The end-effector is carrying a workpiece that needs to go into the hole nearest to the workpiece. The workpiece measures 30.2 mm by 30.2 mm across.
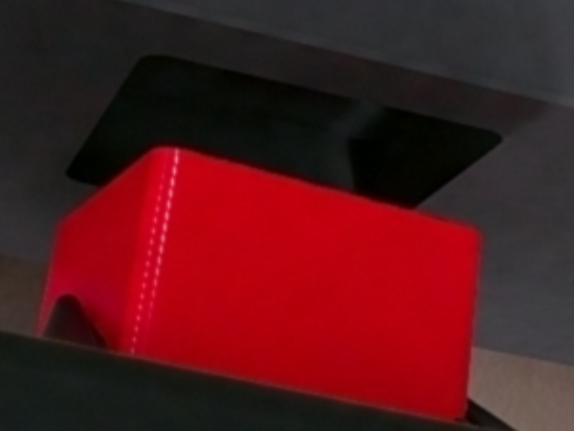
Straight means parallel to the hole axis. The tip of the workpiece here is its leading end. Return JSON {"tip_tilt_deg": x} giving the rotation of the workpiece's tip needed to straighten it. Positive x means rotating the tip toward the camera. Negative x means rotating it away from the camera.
{"tip_tilt_deg": -3}
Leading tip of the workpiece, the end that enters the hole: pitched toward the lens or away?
Toward the lens
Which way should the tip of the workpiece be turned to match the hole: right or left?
Left
